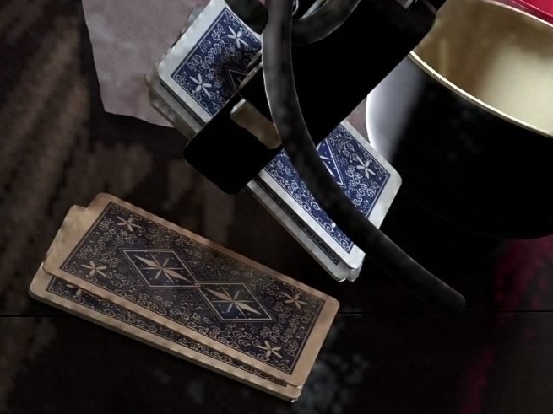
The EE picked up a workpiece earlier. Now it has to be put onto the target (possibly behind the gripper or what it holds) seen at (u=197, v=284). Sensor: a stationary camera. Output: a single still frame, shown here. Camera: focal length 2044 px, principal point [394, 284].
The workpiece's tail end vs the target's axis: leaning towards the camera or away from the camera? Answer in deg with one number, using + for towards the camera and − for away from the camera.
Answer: 10.0
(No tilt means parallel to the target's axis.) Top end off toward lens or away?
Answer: toward
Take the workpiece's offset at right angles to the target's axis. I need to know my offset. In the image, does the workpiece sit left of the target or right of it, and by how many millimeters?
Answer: Right of it, 4.0 mm
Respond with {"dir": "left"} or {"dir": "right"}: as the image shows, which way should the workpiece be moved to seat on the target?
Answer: {"dir": "left"}
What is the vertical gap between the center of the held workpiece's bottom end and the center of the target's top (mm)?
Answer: 46.2 mm
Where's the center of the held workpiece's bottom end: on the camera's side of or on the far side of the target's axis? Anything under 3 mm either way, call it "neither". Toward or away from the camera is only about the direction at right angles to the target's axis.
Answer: far side
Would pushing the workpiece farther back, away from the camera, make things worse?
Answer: Yes
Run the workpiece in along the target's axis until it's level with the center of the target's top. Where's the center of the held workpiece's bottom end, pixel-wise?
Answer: [222, 257]
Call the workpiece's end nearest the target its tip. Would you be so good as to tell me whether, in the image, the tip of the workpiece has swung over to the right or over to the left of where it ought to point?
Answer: It has swung 22.3° over to the left.
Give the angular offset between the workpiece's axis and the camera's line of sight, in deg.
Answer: 58.4°
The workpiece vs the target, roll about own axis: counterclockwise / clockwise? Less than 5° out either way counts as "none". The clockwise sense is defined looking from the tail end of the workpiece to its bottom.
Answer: none
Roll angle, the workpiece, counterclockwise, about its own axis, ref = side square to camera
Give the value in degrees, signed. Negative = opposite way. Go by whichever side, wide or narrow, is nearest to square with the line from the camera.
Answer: 10.3
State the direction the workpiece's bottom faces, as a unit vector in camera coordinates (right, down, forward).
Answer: [-0.68, 0.51, 0.52]
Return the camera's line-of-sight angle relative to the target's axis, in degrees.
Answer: 60.9°
